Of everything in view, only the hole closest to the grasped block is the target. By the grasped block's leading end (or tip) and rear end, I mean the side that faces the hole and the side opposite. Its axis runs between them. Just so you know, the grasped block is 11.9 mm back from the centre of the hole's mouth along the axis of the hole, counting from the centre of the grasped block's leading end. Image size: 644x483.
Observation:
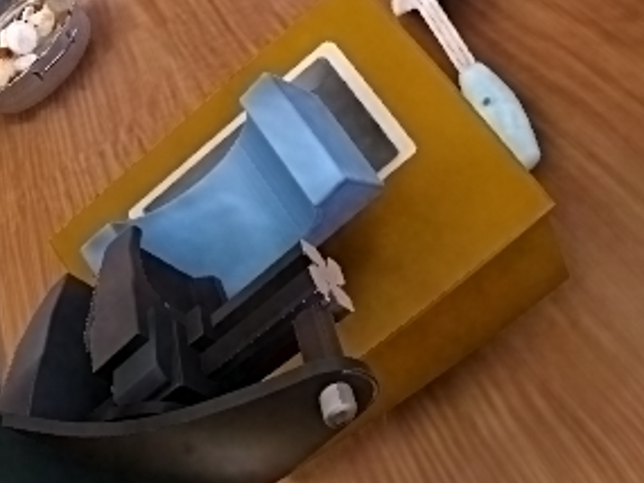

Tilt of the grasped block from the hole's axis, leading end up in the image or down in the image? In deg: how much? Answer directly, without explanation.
Up, 5°
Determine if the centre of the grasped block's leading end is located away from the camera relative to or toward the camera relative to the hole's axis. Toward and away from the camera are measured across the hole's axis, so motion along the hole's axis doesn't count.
Toward
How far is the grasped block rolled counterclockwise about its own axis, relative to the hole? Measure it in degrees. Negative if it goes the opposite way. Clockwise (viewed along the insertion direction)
0
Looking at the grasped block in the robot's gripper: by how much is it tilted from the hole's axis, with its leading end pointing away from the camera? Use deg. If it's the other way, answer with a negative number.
-5
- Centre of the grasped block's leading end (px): (259, 221)
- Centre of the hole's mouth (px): (265, 183)
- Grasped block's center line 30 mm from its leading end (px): (206, 220)
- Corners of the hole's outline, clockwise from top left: (137, 212), (322, 53), (404, 150), (207, 311)
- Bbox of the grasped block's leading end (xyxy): [143, 94, 391, 340]
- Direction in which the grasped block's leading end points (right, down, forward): [0.44, 0.07, 0.89]
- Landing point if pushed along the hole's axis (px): (272, 224)
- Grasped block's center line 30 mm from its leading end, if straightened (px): (219, 212)
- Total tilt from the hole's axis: 6°
